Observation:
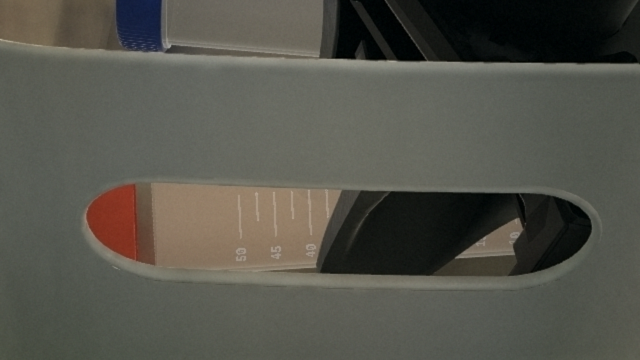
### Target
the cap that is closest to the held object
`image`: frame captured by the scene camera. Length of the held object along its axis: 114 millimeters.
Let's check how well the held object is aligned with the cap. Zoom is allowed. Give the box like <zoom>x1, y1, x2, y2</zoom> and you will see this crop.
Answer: <zoom>110, 30, 440, 360</zoom>
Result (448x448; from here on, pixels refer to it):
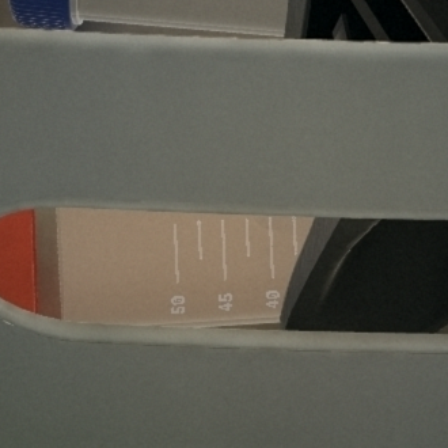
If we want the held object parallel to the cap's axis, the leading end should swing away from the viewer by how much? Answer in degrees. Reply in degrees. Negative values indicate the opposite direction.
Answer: -1.1
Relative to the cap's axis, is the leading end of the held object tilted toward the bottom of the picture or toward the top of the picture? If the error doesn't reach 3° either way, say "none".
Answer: none
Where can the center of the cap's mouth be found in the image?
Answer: (34, 246)
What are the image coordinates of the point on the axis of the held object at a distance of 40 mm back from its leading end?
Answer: (283, 240)
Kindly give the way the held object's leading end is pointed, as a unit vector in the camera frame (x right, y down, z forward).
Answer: [-0.99, 0.05, -0.10]
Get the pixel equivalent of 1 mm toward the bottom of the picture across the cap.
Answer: 5.6
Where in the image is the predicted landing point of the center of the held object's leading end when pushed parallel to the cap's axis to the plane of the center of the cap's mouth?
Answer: (34, 252)
